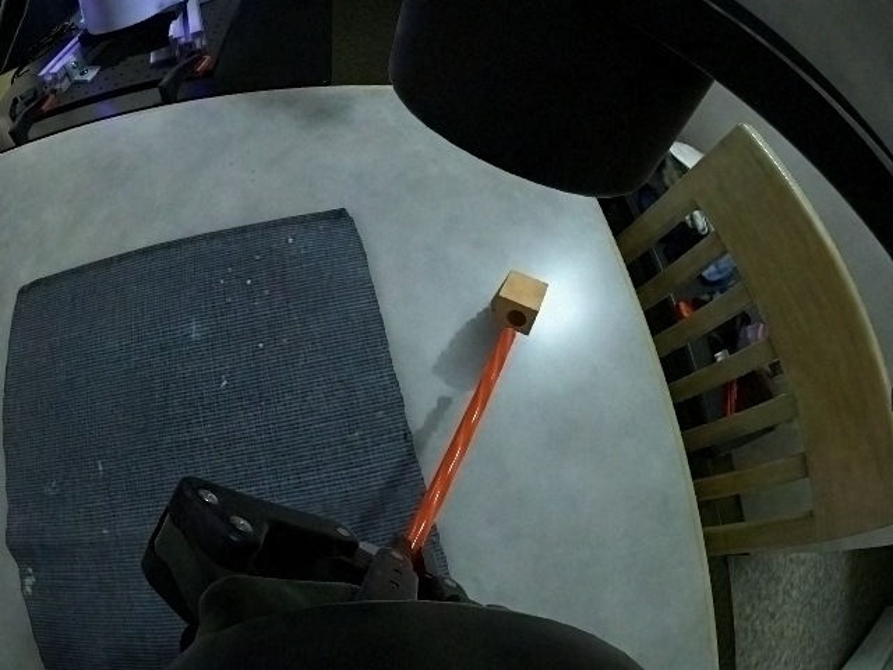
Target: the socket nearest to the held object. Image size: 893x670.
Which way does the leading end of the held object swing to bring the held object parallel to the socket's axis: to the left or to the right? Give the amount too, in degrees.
0°
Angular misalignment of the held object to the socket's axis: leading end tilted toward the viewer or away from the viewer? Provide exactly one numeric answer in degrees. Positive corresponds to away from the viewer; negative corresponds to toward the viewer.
2
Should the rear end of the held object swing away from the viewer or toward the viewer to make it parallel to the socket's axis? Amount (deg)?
Away, 2°
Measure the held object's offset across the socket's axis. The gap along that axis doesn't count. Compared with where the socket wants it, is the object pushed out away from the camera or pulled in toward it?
Pushed out
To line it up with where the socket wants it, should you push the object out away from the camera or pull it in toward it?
Pull in
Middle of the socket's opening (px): (516, 318)
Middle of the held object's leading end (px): (509, 332)
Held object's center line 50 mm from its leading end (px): (485, 388)
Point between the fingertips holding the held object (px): (404, 560)
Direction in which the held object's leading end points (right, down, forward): [0.37, -0.61, 0.70]
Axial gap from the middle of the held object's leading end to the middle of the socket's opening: 0.0129 m
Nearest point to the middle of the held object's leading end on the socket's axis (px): (511, 330)
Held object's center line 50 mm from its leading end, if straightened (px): (483, 390)
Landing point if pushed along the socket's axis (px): (515, 320)
